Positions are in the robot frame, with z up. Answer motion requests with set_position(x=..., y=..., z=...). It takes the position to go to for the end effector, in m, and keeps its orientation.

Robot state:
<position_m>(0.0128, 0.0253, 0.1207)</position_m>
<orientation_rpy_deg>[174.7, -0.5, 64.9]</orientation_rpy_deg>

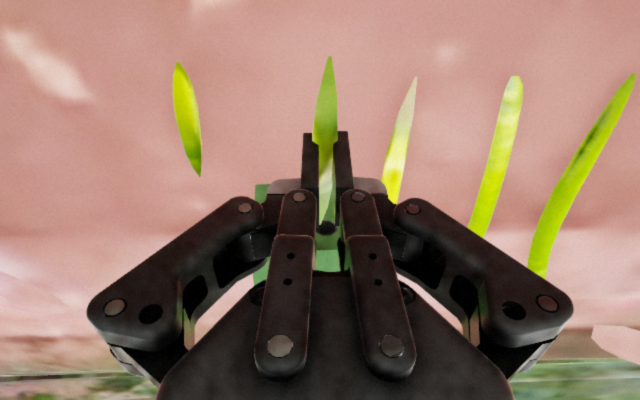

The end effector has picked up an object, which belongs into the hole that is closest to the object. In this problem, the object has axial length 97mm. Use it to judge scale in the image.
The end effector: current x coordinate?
0.0128 m
